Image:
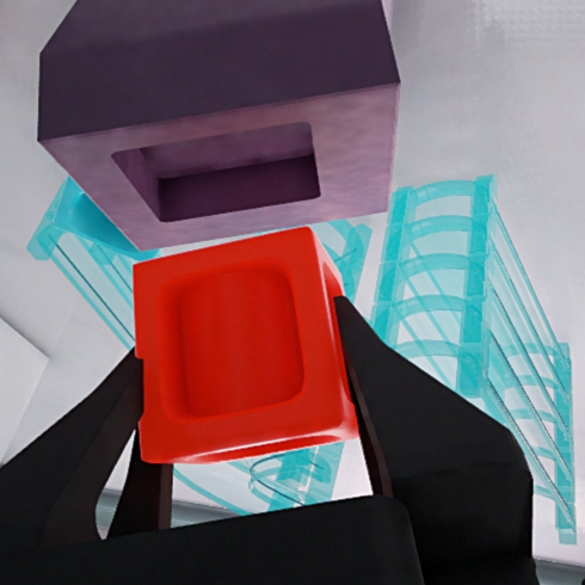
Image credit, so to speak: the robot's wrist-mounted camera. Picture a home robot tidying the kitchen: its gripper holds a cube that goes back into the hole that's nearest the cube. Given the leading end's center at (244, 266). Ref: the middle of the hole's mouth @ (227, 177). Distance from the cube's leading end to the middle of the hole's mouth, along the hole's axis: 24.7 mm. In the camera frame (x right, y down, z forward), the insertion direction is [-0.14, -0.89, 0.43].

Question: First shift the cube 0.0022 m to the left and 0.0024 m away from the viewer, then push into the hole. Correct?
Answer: Not yet. That move goes the wrong way. Roll the cube 7 degrees clockwise, as seen from its back end. Shift the cube 0.0022 m to the left and 0.0024 m toward the viewer. Then slide it straight in.

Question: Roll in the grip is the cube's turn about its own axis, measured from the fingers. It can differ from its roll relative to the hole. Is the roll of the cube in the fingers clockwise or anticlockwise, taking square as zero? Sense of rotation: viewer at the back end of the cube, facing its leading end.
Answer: anticlockwise

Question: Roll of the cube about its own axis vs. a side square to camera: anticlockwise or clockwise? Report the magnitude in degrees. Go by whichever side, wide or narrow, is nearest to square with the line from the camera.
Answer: anticlockwise, 14 degrees
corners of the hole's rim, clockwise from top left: (107, 152), (310, 119), (321, 197), (161, 223)
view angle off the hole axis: 65 degrees
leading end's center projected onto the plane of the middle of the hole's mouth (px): (235, 180)
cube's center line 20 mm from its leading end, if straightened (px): (253, 344)
